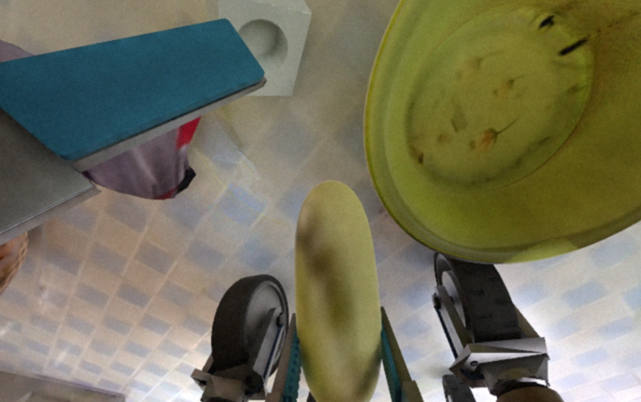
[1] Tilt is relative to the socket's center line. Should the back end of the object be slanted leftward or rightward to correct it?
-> It should be slanted rightward.
